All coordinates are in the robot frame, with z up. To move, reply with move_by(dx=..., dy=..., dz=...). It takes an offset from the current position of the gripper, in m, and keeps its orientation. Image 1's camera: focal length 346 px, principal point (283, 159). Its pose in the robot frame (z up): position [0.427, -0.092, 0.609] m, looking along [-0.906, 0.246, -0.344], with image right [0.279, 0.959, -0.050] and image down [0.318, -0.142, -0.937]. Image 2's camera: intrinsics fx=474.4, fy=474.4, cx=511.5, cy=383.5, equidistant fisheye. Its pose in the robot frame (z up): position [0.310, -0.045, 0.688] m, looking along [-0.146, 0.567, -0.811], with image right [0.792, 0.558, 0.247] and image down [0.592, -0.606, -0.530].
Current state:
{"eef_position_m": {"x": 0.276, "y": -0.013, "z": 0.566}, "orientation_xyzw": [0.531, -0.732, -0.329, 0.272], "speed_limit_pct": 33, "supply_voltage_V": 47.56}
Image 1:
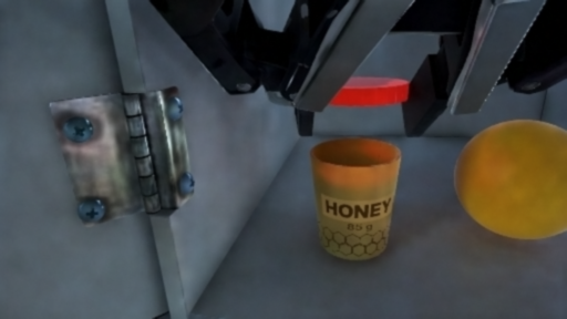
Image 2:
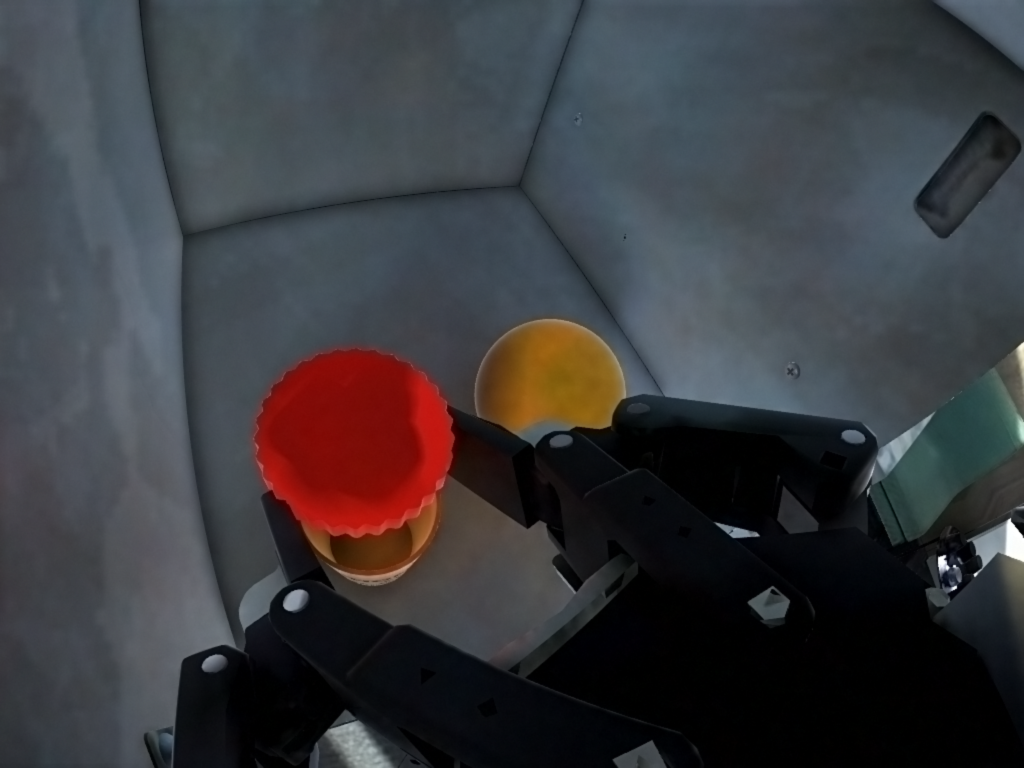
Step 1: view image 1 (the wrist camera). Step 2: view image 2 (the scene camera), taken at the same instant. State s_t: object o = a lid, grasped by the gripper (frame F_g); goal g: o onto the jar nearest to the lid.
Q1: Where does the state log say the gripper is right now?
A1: {"x": 0.276, "y": -0.013, "z": 0.566}
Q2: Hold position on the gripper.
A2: move_by(dx=0.000, dy=0.000, dz=0.000)
